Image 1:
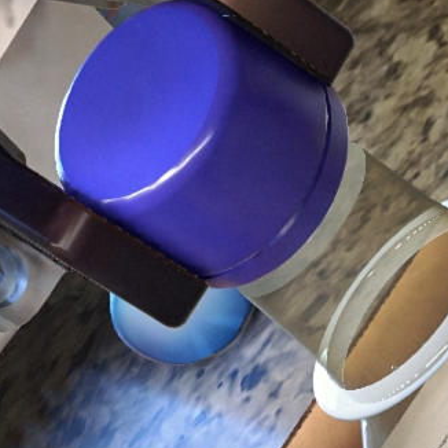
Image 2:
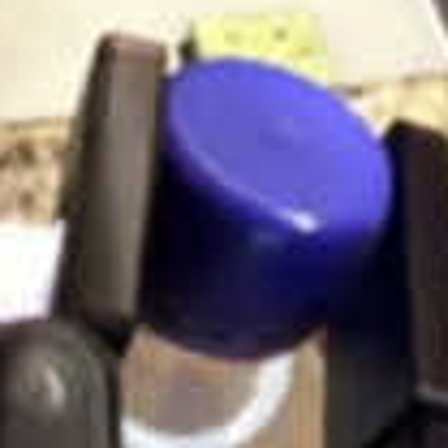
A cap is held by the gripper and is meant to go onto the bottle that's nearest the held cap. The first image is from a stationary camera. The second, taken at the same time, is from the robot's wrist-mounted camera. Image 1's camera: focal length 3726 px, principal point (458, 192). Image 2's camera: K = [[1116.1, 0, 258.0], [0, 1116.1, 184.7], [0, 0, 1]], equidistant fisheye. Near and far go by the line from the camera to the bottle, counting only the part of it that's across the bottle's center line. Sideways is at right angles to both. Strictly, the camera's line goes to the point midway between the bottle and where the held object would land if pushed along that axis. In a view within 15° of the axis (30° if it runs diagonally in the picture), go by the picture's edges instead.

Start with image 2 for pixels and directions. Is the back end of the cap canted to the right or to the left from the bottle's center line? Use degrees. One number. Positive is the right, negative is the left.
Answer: 1

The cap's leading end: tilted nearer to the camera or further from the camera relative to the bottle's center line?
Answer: Nearer
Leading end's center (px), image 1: (256, 178)
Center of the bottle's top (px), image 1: (299, 218)
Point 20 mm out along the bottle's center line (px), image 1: (178, 121)
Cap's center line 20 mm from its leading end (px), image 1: (147, 108)
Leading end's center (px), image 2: (210, 266)
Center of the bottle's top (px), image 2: (202, 292)
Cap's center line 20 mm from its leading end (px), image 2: (274, 144)
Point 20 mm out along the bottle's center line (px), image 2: (239, 220)
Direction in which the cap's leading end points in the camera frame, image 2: [-0.37, 0.70, 0.61]
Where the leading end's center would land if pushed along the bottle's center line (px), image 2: (198, 292)
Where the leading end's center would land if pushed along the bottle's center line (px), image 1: (302, 215)

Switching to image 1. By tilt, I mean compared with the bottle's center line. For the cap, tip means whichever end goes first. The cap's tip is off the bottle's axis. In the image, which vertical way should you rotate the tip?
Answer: Down

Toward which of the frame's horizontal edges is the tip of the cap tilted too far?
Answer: Toward the top edge
